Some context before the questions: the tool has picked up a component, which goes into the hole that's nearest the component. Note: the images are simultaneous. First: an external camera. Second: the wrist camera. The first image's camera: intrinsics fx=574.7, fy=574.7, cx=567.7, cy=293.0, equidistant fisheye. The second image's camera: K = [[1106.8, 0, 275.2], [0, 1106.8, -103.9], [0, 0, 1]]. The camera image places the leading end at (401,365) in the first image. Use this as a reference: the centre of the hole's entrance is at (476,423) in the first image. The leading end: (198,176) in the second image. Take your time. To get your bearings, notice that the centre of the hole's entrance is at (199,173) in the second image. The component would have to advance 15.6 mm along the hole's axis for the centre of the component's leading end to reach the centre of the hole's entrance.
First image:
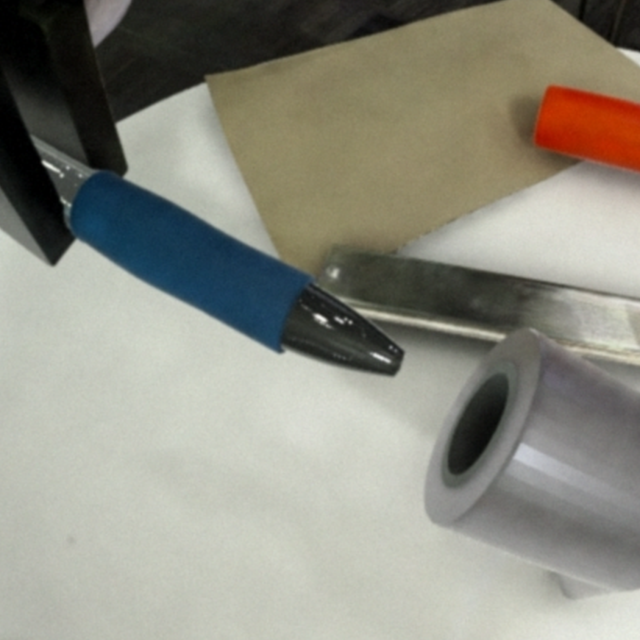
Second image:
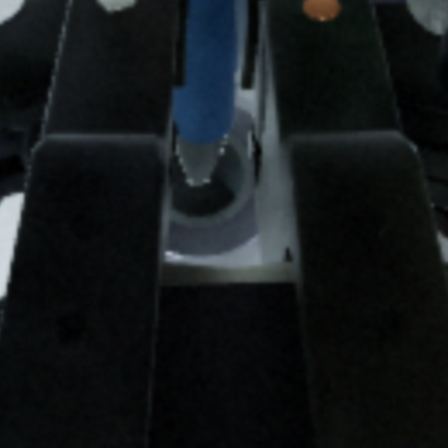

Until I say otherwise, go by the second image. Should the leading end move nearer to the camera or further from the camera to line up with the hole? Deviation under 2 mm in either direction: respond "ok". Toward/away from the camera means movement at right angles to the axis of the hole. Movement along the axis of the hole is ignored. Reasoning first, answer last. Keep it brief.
The second image: leading end at (198,176), hole at (199,173)
The first image: leading end at (401,365), hole at (476,423)
Let g be the gap along the axis, d the offset away from the second image's camera, and s the offset to the right in the second image
s ≈ -0.2 mm
In the second image it looks -0.5 mm out along the axis: 0.42 g + 0.91 d = -0.5
In the first image it looks 12.3 mm out along the axis: 0.95 g + 0.31 d + 0.09 s = 12.3
Solving: g = 15.5 mm, d = -7.7 mm
=> further
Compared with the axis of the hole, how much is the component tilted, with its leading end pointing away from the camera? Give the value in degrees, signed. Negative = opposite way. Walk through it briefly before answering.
If it were straight, the component would be seen about 25° from end-on
It's seen about 38° from end-on
Its rear end leans 38 - 25 = 13° further from the camera, so its leading end points nearer to the camera
=> -13
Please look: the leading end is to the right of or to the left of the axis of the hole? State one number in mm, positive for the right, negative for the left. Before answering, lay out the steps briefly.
Leading end at (198,176), hole at (199,173)
Gap along the axis ≈ 15.6 mm
Pushed straight in, it lands at (196,212)
Its miss has a component of 1.0 px to the left
Scale that way ≈ 5.25 px/mm
Offset = 1.0 / 5.25 = 0.2 mm
=> -0.2
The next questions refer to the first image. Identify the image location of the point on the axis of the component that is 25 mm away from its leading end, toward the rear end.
(240,285)
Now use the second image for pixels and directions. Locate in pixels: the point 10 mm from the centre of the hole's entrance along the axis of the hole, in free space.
(200,150)
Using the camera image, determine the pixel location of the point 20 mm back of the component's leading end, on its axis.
(202,100)
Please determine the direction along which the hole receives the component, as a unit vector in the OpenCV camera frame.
[-0.08, 0.63, 0.78]
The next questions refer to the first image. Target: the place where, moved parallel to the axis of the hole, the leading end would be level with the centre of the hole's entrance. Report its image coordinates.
(498,418)
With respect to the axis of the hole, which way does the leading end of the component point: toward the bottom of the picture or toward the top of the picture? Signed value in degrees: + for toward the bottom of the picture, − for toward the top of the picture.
-4
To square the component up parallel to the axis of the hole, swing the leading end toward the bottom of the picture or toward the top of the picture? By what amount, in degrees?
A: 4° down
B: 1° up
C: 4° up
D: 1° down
A
